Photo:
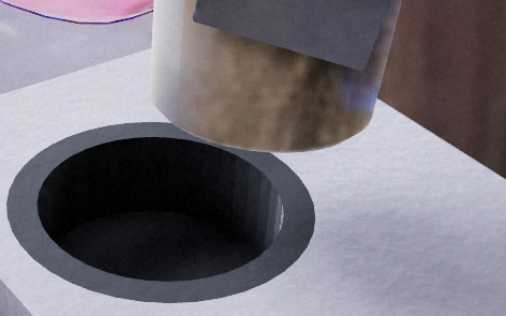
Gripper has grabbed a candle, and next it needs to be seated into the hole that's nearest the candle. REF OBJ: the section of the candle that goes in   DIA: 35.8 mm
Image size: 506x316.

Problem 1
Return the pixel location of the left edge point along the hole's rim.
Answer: [38, 194]
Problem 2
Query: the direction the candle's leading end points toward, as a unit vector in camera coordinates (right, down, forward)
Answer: [-0.04, 0.92, 0.39]
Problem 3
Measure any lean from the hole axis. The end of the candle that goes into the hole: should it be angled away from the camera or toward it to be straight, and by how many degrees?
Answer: Away from the camera, 9.5°
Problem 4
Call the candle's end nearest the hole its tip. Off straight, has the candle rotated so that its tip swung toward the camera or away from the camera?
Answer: Toward the camera
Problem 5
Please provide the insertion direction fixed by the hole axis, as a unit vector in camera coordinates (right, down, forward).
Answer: [0.02, 0.84, 0.54]
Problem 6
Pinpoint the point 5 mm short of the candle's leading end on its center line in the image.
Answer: [261, 83]
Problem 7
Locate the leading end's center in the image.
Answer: [257, 112]
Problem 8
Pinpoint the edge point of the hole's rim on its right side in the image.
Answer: [283, 212]
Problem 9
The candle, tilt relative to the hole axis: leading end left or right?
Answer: Left
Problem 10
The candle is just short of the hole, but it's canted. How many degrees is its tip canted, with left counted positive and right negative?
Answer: +2.0°
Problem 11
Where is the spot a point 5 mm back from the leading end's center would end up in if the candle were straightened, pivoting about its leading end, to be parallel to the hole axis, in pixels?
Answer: [260, 85]
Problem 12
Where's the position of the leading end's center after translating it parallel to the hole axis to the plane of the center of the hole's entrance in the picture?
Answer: [250, 198]
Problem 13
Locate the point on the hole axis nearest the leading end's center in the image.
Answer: [163, 117]
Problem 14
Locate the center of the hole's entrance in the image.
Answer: [159, 203]
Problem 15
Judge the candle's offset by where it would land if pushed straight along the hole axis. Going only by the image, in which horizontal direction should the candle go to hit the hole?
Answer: Leftward
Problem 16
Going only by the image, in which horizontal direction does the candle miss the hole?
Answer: Rightward
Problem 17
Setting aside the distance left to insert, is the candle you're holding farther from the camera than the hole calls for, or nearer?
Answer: Farther
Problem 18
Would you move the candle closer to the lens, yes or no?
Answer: Yes
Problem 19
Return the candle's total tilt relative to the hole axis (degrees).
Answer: 9.7°
